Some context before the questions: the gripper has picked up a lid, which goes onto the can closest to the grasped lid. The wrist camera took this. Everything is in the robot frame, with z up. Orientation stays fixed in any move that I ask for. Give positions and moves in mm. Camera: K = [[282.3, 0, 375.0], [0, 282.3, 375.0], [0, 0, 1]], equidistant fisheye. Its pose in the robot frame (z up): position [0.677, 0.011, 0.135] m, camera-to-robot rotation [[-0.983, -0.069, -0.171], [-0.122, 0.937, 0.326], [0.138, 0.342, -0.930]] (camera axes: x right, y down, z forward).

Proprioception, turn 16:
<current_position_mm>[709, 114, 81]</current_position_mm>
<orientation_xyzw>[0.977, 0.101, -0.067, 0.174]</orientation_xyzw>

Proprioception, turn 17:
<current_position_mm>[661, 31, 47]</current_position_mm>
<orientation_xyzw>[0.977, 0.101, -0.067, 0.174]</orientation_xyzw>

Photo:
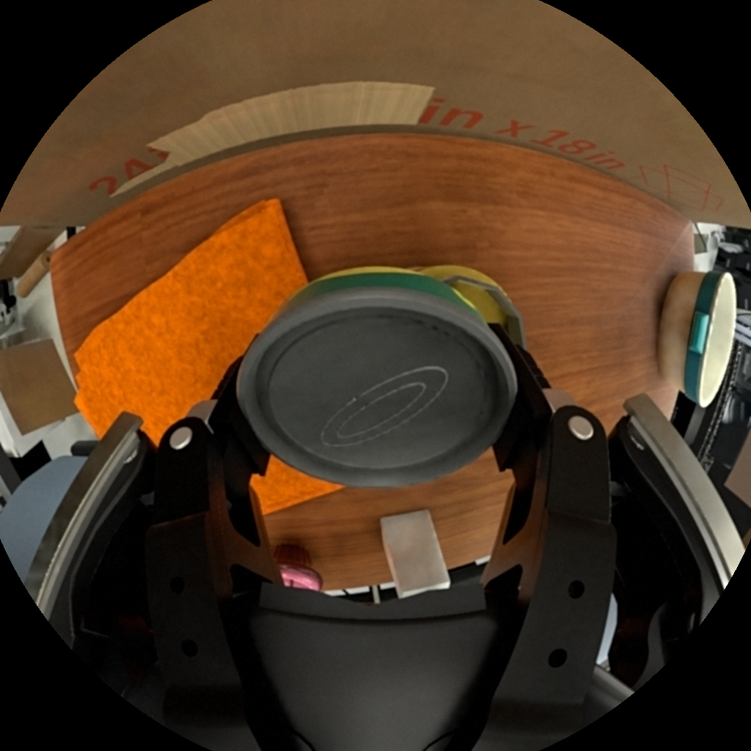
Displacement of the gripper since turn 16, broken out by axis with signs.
[-48, -83, -34]
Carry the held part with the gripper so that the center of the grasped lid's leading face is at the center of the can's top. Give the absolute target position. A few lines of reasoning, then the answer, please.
Now at [661, 31, 47]
Move by [-30, -4, -16]
x: 661 - 30 = 631
y: 31 - 4 = 27
z: 47 - 16 = 31
So: [631, 27, 31]
